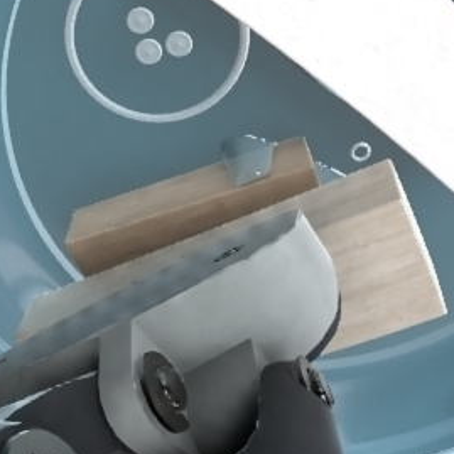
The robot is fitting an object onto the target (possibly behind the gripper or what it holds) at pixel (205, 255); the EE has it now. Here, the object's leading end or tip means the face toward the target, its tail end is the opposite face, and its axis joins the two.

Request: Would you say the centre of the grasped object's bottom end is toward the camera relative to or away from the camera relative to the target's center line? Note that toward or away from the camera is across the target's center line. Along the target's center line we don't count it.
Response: away
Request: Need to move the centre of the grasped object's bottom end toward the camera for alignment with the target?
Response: yes
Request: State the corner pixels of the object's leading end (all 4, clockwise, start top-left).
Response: (33, 297), (389, 156), (434, 267), (102, 372)
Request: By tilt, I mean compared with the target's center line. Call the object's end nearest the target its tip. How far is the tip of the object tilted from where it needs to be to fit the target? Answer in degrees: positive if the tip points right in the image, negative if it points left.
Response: +8.5°
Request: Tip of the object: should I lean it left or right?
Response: Left.
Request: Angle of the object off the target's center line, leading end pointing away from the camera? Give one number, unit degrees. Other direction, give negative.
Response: +1.2
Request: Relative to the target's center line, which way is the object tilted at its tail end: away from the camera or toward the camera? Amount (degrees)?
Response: toward, 1.2°
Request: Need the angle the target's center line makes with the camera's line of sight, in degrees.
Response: 39.3°
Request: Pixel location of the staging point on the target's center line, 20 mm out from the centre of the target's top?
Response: (206, 317)
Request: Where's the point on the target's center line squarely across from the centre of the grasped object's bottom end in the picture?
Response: (205, 279)
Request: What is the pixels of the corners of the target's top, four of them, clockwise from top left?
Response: (60, 243), (315, 162), (344, 263), (116, 327)
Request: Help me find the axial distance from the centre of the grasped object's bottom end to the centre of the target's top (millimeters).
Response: 8 mm
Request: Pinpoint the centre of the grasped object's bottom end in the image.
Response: (219, 287)
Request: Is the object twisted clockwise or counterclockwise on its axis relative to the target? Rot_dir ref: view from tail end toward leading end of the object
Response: counterclockwise
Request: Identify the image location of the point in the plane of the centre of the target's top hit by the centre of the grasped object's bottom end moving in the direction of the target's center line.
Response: (217, 263)
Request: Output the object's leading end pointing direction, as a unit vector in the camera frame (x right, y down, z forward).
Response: [0.11, -0.52, 0.85]
